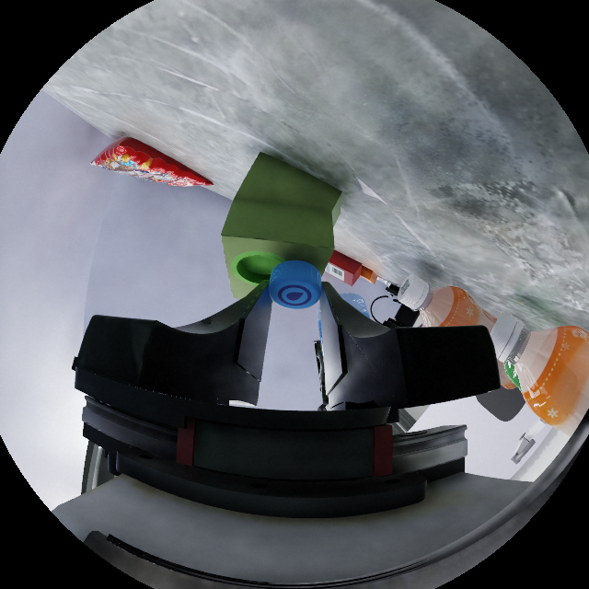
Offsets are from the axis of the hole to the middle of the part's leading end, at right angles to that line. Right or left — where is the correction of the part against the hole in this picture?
Left
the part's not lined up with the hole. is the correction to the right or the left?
to the left
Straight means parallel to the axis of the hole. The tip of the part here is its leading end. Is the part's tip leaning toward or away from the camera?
It's leaning away from the camera.
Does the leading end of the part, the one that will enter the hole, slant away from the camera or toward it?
away
